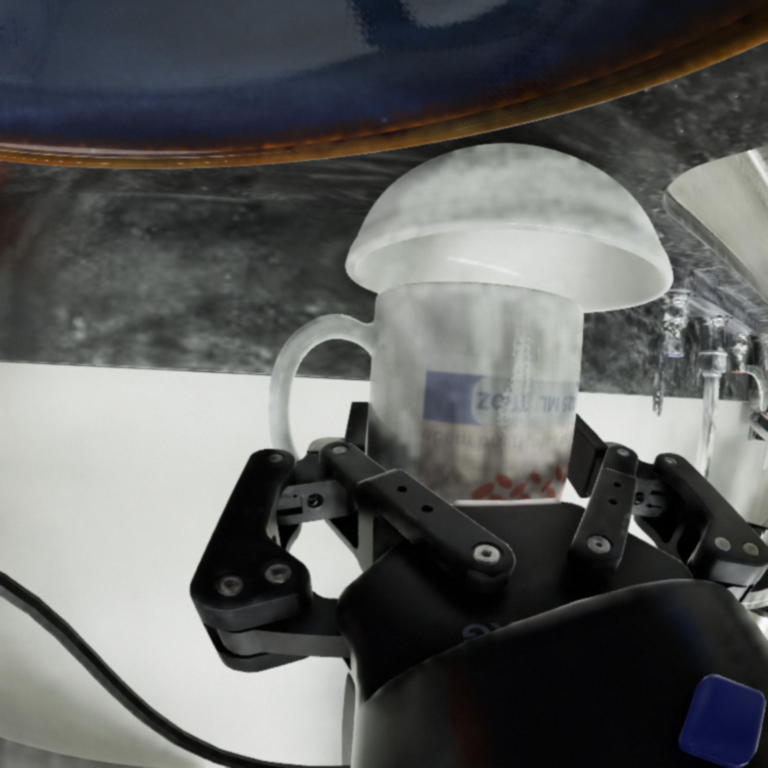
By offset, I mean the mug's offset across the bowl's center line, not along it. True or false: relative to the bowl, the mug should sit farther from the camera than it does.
True
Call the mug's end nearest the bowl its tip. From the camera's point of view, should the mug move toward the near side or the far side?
Toward the far side.
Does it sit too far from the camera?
No.
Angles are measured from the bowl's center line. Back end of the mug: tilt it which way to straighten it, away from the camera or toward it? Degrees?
Toward the camera, 2.1°
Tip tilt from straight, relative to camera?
2.1° toward the camera.
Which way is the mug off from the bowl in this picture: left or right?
left
